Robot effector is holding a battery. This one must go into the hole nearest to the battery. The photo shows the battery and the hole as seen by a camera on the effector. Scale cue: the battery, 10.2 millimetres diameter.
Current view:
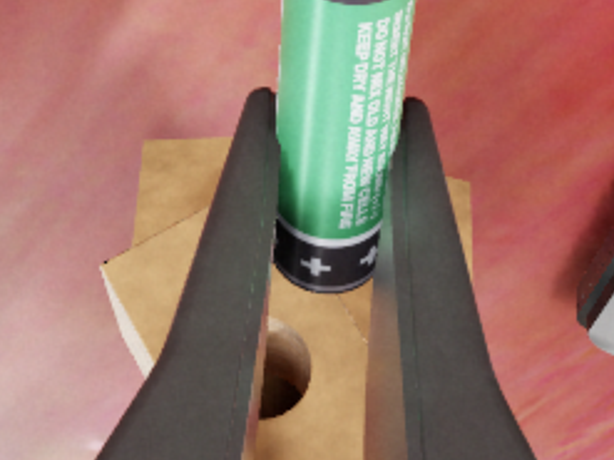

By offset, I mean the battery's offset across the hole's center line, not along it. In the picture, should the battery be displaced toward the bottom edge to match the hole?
Yes

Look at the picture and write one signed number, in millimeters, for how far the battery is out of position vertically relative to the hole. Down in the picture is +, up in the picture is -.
-2 mm

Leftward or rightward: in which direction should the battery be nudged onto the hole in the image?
Leftward

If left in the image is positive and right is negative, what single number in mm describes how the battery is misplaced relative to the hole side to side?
-6 mm

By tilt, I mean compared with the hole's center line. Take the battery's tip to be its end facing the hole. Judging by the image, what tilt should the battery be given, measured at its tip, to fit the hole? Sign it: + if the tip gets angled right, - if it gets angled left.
2°

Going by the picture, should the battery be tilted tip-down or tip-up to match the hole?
tip-up

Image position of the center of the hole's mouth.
(259, 367)

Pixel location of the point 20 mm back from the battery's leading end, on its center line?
(338, 112)

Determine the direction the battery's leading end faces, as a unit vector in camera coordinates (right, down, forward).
[-0.02, 0.71, 0.70]

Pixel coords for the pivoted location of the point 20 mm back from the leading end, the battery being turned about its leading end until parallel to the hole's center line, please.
(330, 186)

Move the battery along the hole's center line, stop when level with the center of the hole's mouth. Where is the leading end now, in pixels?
(319, 343)
